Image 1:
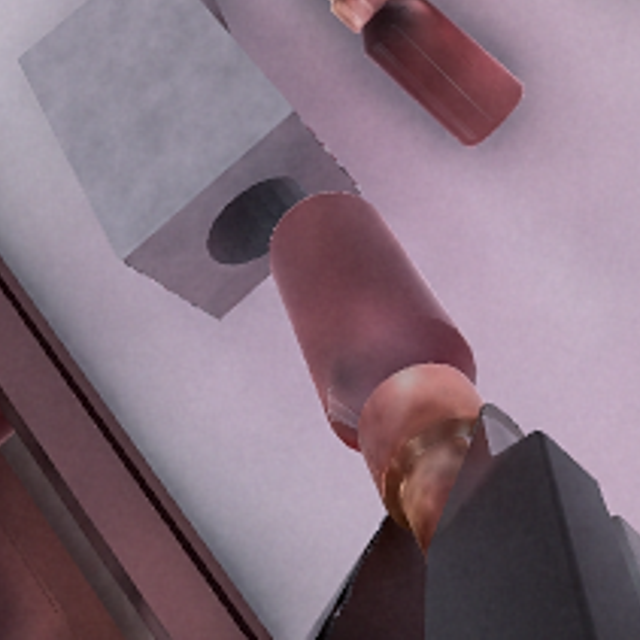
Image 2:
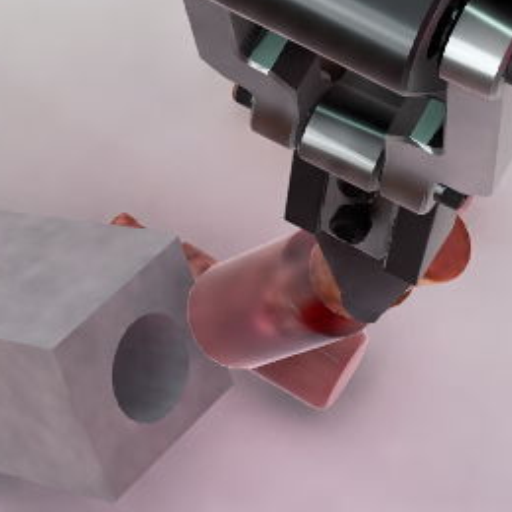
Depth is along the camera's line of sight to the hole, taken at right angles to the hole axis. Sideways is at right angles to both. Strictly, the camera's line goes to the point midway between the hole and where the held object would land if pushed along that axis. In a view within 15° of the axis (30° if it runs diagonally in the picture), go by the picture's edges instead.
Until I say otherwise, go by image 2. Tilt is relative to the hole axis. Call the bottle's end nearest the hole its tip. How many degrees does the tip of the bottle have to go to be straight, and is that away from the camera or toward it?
21°, toward the camera
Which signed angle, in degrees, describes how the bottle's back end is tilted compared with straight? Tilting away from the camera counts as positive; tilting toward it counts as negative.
-21°
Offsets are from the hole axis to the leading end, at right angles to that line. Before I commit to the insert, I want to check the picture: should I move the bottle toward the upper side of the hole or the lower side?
Move it toward the lower side in the picture.
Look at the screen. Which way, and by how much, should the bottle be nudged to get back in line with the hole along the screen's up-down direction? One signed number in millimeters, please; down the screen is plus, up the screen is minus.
+11 mm
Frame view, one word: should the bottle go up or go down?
down
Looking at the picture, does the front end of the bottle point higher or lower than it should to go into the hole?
lower
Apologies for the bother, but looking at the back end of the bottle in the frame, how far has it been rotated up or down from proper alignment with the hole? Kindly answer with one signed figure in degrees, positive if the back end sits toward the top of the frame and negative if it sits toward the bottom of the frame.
+16°
